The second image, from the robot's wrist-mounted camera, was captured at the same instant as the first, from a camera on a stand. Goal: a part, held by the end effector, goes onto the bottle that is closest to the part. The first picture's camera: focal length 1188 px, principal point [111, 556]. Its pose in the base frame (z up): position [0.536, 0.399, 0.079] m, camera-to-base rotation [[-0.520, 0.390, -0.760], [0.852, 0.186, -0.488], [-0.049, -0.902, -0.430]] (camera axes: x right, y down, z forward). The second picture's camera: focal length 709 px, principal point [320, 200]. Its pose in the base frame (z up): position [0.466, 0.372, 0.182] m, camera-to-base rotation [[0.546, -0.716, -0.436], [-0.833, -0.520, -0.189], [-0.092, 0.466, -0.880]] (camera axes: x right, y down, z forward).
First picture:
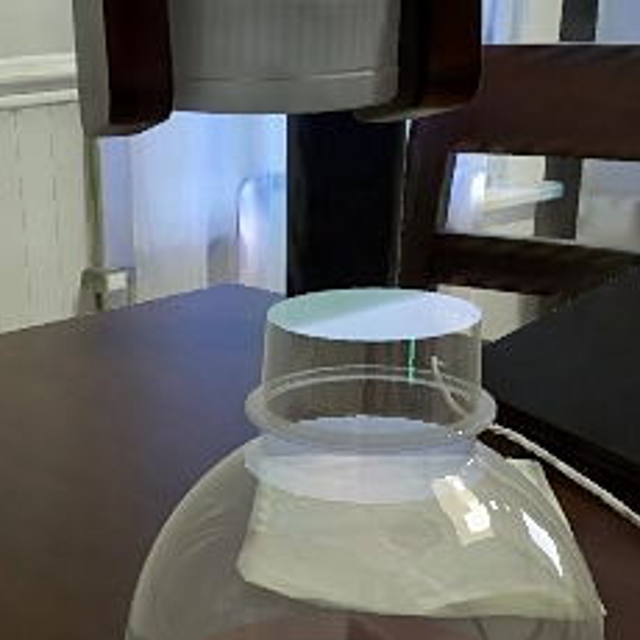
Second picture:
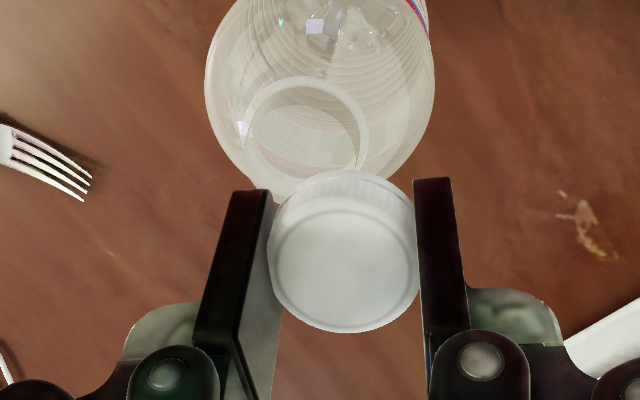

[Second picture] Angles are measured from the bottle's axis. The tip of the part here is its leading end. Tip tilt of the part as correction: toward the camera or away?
As correction, the tip should be tilted 2° toward the camera.

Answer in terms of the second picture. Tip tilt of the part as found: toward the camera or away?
As found, the tip is tilted 2° away from the camera.

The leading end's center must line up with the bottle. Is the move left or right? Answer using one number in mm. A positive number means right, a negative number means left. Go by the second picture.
-13

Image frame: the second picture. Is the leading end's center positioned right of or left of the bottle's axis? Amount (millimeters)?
13 mm right

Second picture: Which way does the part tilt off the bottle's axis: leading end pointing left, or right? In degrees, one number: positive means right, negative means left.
+1

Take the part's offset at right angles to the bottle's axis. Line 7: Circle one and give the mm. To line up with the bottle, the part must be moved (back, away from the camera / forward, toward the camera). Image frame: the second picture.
Forward, toward the camera, 3 mm

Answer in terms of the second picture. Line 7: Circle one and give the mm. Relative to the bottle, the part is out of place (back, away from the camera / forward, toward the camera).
Back, away from the camera, 3 mm
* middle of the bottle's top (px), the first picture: [372, 312]
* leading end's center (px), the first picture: [265, 97]
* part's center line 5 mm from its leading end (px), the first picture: [266, 49]
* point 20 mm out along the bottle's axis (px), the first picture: [380, 131]
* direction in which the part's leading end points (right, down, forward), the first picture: [0.03, 0.88, 0.47]
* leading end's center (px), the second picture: [347, 239]
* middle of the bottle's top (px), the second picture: [299, 158]
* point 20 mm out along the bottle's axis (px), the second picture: [286, 202]
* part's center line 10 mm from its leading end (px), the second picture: [343, 266]
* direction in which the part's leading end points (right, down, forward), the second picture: [0.11, -0.43, 0.90]
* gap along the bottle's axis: 24 mm
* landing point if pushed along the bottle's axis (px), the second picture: [353, 183]
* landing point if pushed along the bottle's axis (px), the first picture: [264, 307]

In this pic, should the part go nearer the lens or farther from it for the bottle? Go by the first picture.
Nearer
